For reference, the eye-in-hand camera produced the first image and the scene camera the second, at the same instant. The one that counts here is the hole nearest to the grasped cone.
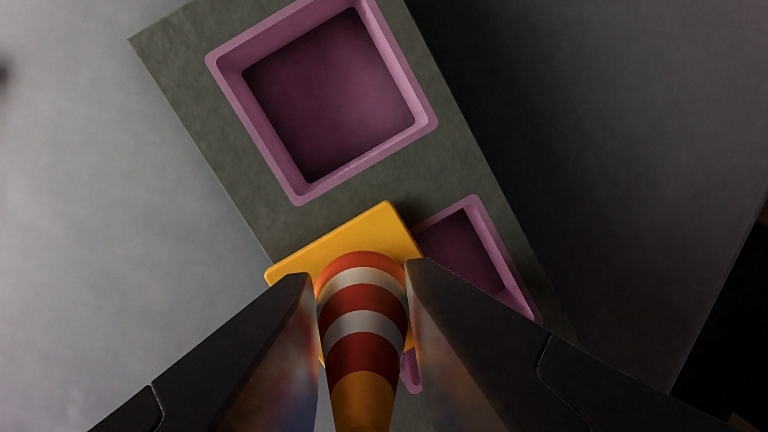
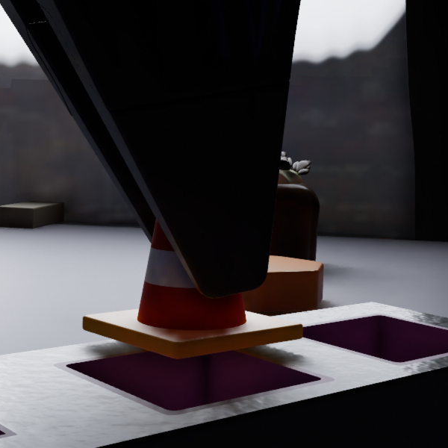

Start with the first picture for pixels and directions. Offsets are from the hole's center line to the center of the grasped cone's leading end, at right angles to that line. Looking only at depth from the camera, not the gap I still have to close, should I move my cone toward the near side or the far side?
Toward the far side.
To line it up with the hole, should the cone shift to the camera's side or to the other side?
the other side
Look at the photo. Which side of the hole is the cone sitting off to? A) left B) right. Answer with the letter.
A
